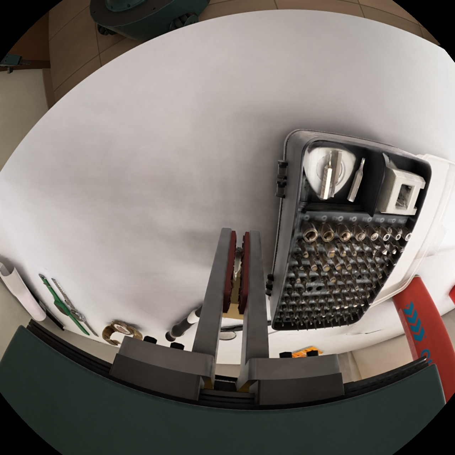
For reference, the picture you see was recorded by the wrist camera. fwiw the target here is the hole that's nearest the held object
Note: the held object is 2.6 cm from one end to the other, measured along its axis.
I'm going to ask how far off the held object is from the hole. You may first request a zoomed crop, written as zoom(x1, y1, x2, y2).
zoom(180, 230, 280, 330)
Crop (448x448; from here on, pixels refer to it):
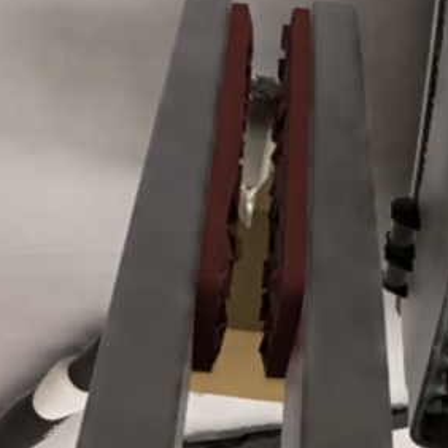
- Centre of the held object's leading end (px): (244, 220)
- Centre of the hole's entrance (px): (227, 248)
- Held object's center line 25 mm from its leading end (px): (262, 91)
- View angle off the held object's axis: 40°
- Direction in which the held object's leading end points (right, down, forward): [-0.07, 0.81, 0.58]
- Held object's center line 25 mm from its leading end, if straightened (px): (243, 125)
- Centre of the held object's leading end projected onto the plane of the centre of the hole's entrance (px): (244, 236)
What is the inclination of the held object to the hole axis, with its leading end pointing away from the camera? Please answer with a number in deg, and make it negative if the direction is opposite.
-12
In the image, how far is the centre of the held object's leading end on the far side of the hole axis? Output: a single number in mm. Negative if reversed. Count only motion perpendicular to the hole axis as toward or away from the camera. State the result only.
2
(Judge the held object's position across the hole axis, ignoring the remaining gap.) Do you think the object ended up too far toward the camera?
No
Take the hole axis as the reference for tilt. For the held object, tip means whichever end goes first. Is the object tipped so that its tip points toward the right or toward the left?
Its tip points toward the left.
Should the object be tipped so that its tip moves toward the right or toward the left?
Its tip should move toward the right.
